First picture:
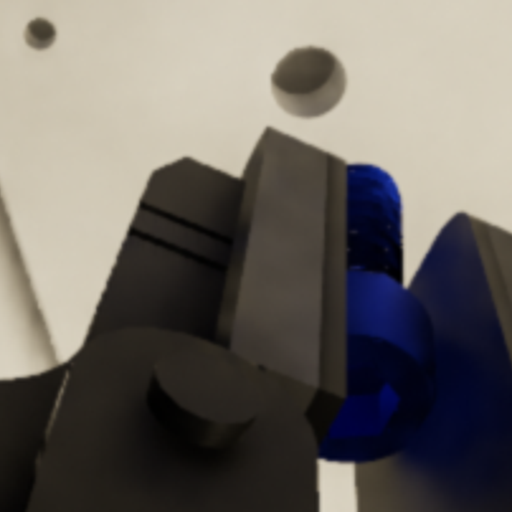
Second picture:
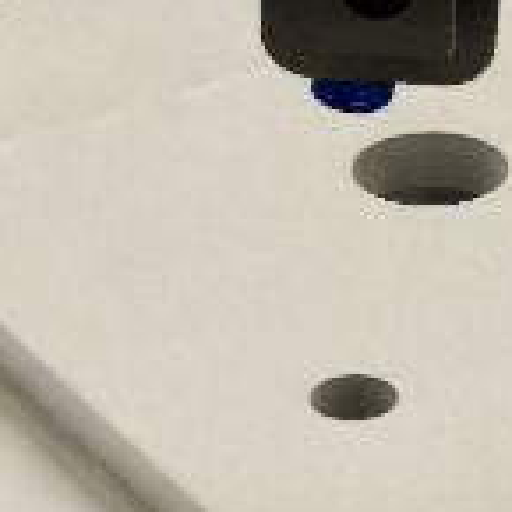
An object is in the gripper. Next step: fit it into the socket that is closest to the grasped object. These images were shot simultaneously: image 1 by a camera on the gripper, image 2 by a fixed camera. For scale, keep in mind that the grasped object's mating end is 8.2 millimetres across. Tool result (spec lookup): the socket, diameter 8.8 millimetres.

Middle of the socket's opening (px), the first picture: [308, 82]
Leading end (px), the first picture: [358, 201]
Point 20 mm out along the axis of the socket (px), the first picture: [331, 141]
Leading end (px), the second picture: [351, 91]
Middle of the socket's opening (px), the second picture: [353, 396]
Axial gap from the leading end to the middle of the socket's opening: 0.034 m
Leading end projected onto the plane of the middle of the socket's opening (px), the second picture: [358, 392]
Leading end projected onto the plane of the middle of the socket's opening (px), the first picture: [313, 88]

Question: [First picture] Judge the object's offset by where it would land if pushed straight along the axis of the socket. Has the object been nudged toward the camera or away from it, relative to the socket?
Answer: Away from it

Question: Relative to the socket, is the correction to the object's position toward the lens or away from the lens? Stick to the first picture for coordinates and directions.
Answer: Toward the lens

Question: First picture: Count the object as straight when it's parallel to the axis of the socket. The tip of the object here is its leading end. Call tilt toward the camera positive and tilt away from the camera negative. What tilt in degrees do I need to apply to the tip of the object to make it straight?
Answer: -3°

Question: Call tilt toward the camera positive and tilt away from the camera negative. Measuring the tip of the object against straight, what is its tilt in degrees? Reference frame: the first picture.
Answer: +3°

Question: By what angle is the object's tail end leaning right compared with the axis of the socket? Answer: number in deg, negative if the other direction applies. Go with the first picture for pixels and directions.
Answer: -12

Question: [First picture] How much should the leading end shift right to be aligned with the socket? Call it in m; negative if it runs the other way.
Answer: 0.000

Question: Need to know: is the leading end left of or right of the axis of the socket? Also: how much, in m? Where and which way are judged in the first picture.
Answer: 0.000 m

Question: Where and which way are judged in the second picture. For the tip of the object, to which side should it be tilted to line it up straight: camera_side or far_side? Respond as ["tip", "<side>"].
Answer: ["tip", "camera_side"]

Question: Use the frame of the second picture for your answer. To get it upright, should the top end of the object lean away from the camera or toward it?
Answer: away
